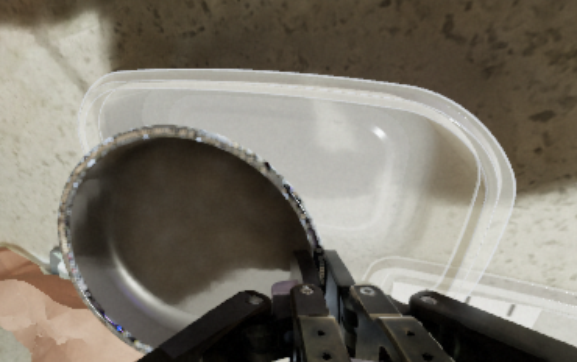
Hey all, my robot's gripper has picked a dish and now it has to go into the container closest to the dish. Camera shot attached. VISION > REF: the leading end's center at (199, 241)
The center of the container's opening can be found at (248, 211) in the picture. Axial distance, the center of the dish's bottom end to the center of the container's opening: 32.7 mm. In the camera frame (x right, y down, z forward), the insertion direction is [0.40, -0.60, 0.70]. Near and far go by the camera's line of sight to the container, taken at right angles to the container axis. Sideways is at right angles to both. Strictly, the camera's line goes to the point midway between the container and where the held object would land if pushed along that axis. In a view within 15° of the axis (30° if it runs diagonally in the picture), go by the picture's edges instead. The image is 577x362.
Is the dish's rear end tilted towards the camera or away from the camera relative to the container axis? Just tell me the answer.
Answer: Towards
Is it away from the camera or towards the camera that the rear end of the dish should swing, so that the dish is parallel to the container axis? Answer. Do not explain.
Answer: Away
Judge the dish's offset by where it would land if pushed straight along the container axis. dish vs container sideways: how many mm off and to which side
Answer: 14 mm, left
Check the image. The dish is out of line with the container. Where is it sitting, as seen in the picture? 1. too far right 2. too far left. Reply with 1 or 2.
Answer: 2
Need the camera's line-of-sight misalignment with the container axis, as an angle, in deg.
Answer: 46
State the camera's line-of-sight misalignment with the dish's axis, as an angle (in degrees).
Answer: 35
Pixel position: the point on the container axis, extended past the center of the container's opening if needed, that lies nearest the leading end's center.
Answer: (225, 249)
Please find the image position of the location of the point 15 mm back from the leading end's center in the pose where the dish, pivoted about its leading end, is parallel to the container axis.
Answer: (186, 260)
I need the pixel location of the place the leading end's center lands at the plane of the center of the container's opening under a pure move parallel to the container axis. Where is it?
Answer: (225, 204)
